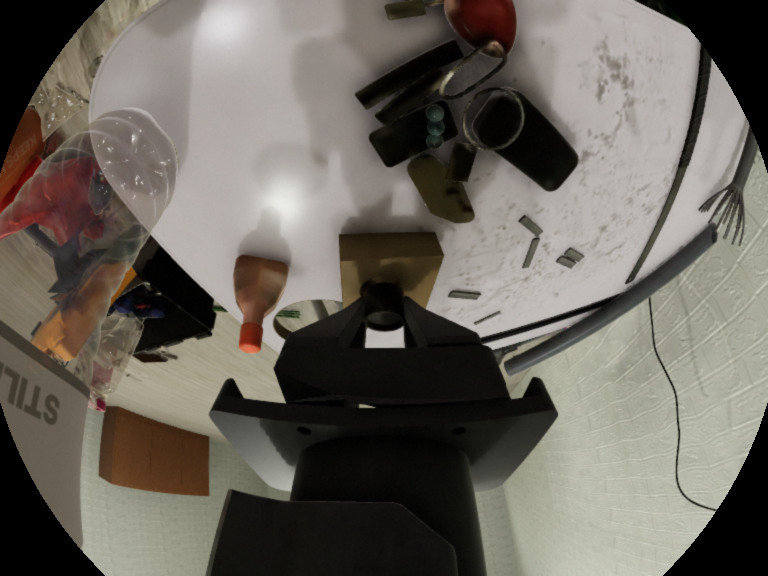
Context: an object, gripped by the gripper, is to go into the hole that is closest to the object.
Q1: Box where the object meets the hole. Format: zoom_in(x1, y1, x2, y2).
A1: zoom_in(310, 250, 410, 350)
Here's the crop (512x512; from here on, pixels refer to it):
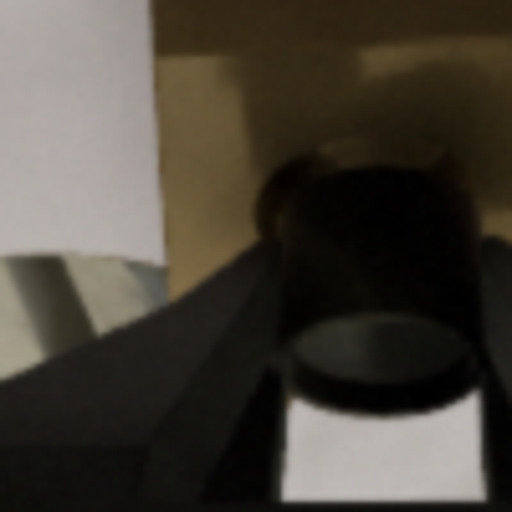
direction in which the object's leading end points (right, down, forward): [0.00, -0.81, 0.59]
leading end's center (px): (380, 226)
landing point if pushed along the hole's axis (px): (378, 208)
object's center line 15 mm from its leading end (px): (381, 337)
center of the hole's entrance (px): (364, 207)
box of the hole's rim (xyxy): [252, 135, 474, 271]
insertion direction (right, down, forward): [-0.13, -0.79, 0.60]
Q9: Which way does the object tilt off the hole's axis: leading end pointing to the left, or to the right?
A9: right
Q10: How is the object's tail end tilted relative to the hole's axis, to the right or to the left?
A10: left
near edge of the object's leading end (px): (370, 163)
